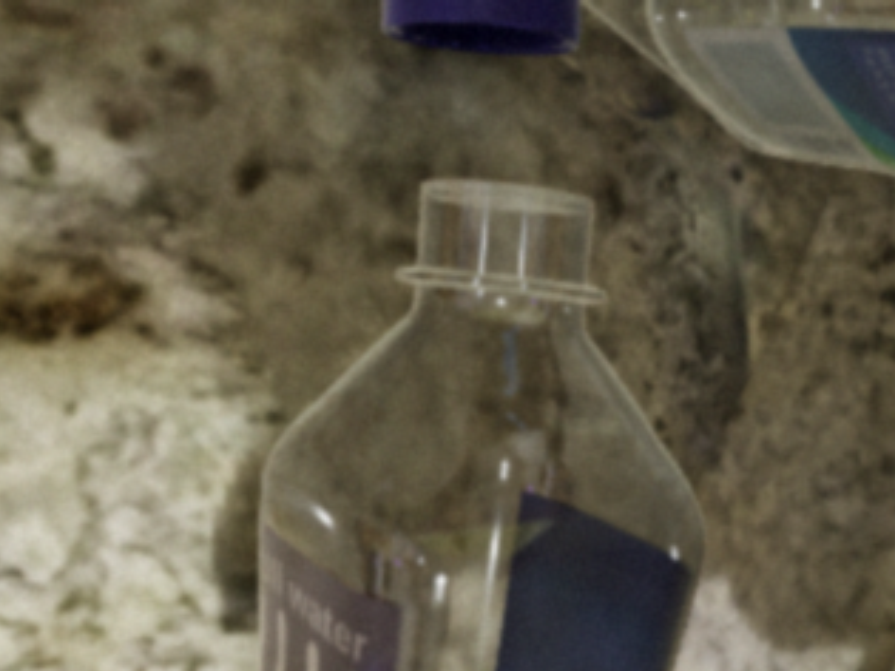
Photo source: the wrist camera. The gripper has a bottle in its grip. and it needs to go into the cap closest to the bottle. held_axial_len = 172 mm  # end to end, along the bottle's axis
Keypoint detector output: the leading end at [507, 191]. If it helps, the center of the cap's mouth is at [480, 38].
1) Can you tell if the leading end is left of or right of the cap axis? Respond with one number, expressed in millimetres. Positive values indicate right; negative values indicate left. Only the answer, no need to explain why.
5
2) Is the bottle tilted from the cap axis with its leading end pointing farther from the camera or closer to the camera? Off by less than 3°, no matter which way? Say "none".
Farther
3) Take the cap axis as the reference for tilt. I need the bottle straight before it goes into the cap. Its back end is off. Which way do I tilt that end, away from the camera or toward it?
Away from the camera.
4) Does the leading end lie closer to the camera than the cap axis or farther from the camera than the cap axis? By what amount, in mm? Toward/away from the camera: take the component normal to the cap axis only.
Hard to tell from this view: probably between 23 mm closer and 10 mm closer. A closer look or another angle would help.
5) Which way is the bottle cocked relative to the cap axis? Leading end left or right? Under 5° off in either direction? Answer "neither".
neither
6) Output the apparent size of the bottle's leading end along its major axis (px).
173 px
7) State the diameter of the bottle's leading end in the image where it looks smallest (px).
17 px
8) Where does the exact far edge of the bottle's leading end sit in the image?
[505, 199]
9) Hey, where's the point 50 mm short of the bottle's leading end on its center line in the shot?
[479, 511]
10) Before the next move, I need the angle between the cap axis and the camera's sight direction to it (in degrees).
80.3°
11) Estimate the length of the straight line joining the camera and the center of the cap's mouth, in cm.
15.3 cm
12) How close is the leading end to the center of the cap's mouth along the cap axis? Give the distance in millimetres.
26 mm
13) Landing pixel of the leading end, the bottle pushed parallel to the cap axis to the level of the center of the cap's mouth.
[515, 26]
